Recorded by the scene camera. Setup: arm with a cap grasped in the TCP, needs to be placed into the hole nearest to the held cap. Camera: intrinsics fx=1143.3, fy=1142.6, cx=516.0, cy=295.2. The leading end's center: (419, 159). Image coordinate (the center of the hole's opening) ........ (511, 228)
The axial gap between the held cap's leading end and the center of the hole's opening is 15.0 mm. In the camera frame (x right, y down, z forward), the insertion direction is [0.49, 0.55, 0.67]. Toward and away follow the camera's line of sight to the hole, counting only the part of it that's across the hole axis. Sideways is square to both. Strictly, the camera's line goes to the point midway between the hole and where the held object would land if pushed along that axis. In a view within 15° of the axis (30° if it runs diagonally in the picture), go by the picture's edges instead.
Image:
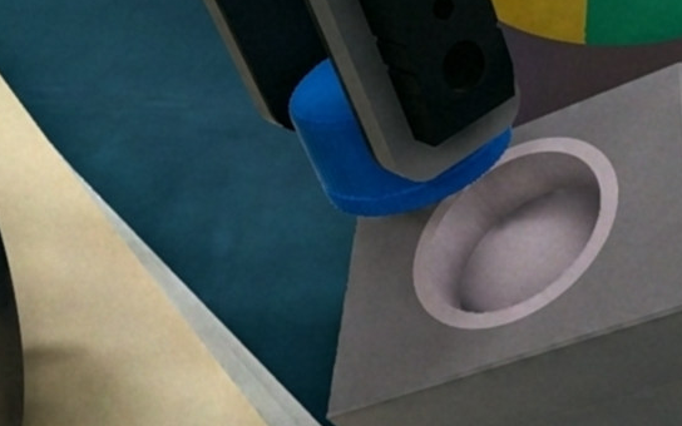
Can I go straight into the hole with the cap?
No. Swing the cap's rear end 16° to the left and 7° nearer to the camera, pivoting on its leading end. Move the cap 4 mm to the right and 10 mm nearer to the camera. Then push it straight in.
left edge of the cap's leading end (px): (330, 202)
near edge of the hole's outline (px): (556, 279)
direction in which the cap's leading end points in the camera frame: [0.31, 0.77, 0.56]
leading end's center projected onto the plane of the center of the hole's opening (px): (469, 216)
